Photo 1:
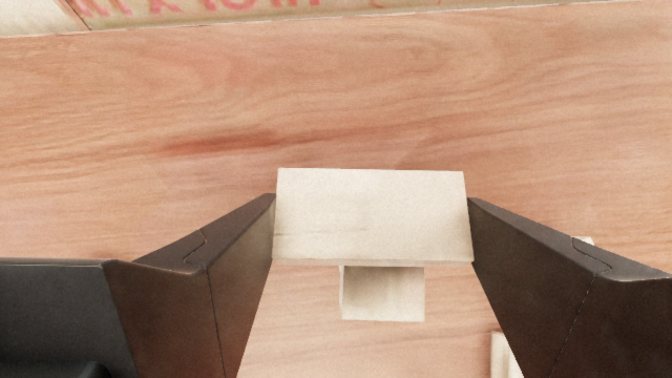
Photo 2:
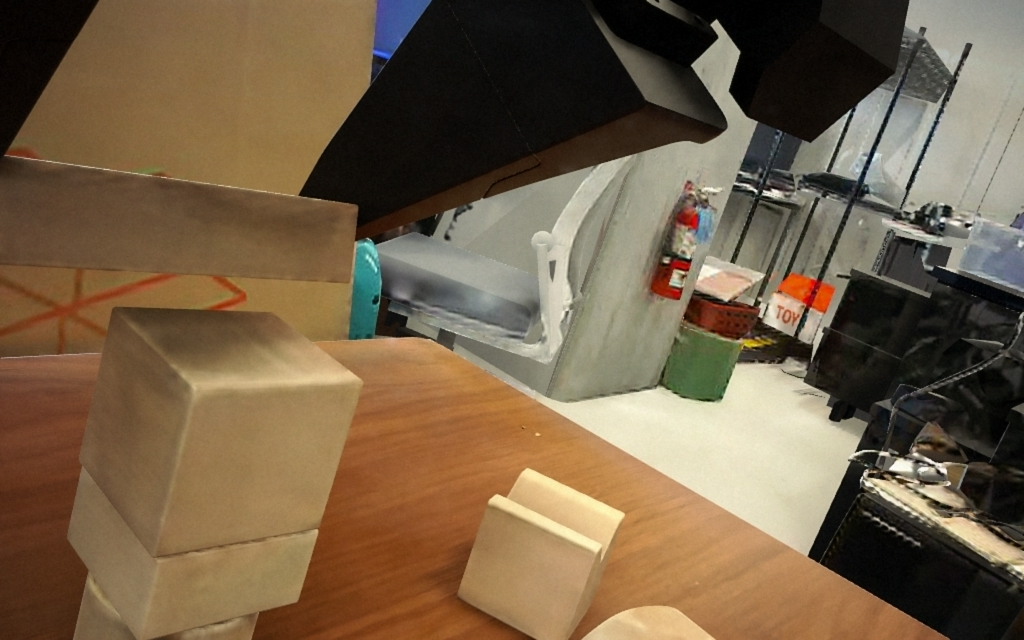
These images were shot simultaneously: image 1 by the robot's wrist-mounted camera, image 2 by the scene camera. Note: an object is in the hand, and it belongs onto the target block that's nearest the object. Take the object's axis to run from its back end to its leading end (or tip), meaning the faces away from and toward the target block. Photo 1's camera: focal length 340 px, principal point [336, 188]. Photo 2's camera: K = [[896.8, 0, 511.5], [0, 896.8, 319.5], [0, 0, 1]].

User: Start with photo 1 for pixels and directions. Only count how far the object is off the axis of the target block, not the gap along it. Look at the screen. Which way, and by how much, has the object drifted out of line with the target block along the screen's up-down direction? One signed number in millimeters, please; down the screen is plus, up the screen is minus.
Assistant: -19.7 mm
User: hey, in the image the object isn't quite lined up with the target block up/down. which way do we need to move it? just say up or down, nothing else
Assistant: down
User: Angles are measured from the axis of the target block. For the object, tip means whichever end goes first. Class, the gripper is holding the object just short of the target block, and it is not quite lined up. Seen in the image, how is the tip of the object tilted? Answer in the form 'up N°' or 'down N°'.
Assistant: down 13°
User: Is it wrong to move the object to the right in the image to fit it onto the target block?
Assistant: No
